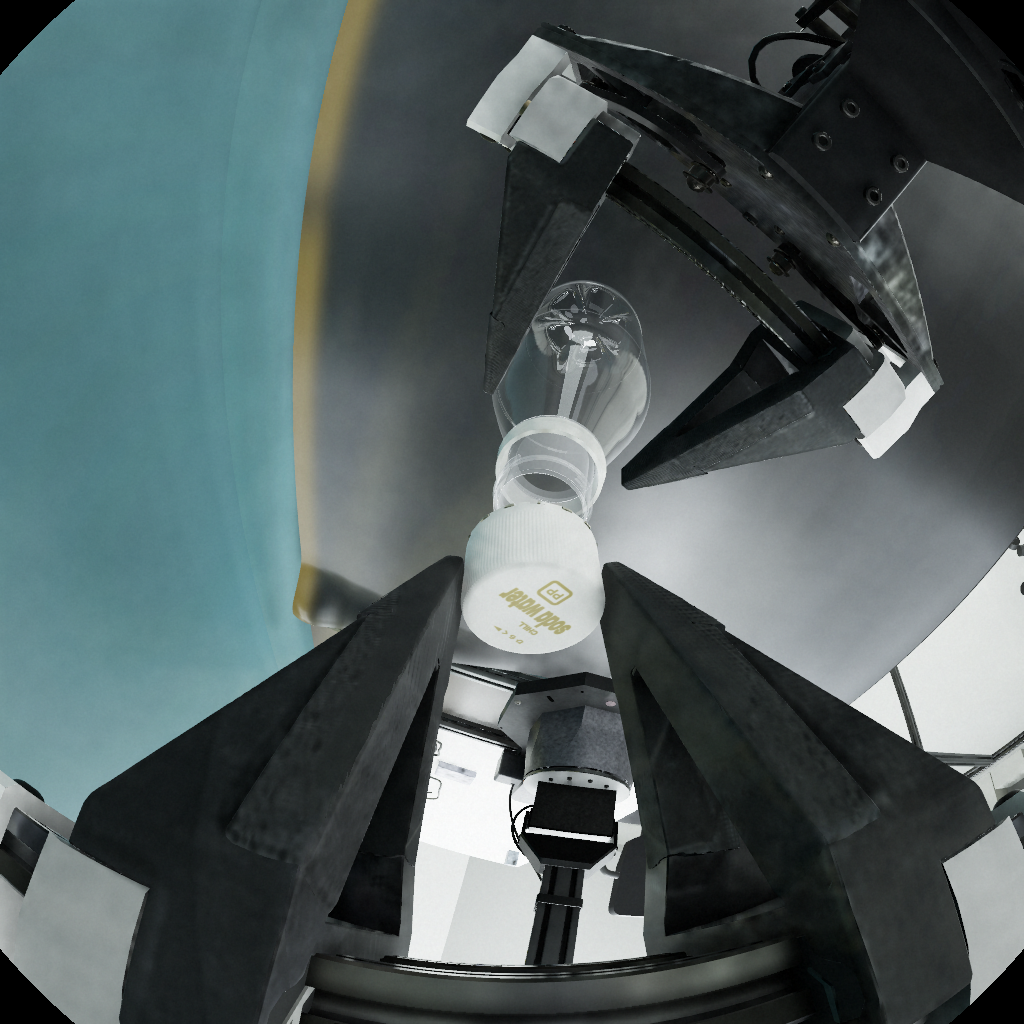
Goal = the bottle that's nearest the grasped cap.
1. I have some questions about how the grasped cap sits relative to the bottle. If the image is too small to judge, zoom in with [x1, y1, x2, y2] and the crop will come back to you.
[390, 480, 660, 750]
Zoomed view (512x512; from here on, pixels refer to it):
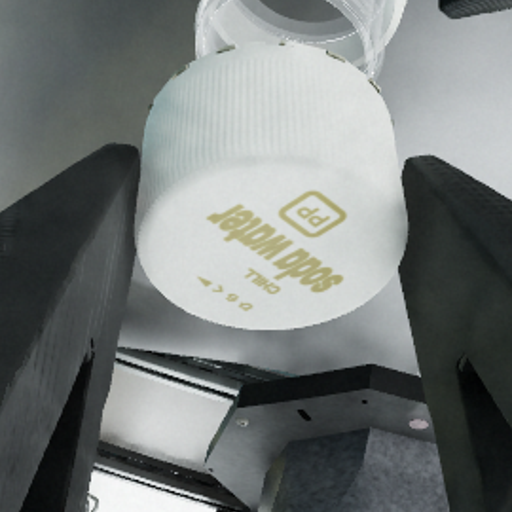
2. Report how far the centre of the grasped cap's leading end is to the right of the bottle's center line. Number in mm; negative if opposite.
0.7
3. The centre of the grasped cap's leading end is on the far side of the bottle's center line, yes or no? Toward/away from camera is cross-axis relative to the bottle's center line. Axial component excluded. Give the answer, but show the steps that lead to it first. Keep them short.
Leading end at (268, 140), bottle at (284, 57)
Gap along the axis ≈ 14.1 mm
Pushed straight on, it lands at (286, 72)
Its miss has a component of 13.6 px to the far side
Scale that way ≈ 5.95 px/mm
Offset = 13.6 / 5.95 = 2.3 mm
Final answer: yes
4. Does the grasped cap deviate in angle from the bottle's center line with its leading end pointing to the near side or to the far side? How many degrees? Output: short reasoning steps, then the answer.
Leading end at (268, 140)
10 mm back along its center line: (270, 199)
If it were straight, that would be at (253, 198)
The difference has a component of 1.9 px to the near side
At about 6.07 px/mm, that's 1.9 / 6.07 = 0.3 mm
Its back end leans asin(0.3 / 10) = 2° that way, so its leading end points to the far side
Final answer: 2 degrees to the far side
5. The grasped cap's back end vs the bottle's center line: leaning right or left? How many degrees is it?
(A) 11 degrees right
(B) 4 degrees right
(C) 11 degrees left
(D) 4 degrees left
A
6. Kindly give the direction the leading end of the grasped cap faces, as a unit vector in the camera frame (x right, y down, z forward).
[0.01, -0.60, 0.80]
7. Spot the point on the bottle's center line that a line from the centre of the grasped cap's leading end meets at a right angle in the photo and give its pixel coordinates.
(266, 125)
